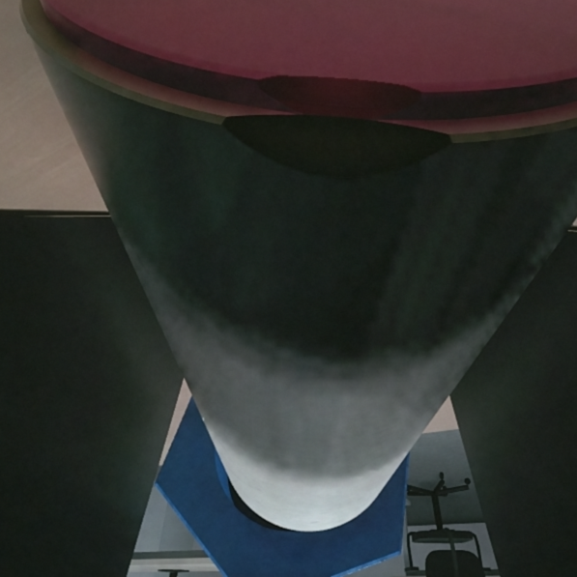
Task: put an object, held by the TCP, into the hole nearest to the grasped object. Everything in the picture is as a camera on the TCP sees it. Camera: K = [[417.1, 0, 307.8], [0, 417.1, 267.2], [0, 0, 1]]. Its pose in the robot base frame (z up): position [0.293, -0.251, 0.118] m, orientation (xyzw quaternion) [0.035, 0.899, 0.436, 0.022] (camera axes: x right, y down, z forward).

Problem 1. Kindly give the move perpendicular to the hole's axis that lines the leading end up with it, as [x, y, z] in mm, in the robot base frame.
[4.3, -0.5, -2.2]
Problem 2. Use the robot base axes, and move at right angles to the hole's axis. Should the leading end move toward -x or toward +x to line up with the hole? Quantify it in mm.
+x, 4 mm
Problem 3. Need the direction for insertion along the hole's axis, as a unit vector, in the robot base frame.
[0.11, 0.99, 0.00]
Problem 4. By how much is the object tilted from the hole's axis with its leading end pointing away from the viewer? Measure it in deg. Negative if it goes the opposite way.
-2
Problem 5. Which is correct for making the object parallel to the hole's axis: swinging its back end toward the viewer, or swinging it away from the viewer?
Toward
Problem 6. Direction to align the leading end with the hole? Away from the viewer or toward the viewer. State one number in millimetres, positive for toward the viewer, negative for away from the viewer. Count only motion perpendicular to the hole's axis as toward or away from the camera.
-2
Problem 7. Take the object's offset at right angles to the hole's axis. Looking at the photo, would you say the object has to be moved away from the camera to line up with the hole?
Yes
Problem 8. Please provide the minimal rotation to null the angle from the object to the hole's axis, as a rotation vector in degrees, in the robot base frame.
[-2, 0, 0]
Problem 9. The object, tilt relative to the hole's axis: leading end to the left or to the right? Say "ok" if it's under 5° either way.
ok
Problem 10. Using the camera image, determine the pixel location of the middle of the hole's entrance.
x=291, y=441
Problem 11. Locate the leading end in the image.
x=308, y=433
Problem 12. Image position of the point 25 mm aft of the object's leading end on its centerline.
x=311, y=393
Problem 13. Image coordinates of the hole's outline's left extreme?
x=215, y=439
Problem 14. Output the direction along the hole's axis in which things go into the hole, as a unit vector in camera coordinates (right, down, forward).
[-0.03, 0.62, 0.79]
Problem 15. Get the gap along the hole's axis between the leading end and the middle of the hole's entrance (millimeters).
16 mm
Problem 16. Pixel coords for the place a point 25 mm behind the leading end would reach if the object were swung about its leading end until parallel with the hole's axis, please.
x=311, y=396
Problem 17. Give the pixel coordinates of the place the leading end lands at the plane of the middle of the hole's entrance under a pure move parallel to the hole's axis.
x=306, y=450
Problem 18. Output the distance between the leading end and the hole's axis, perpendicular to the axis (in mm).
5 mm
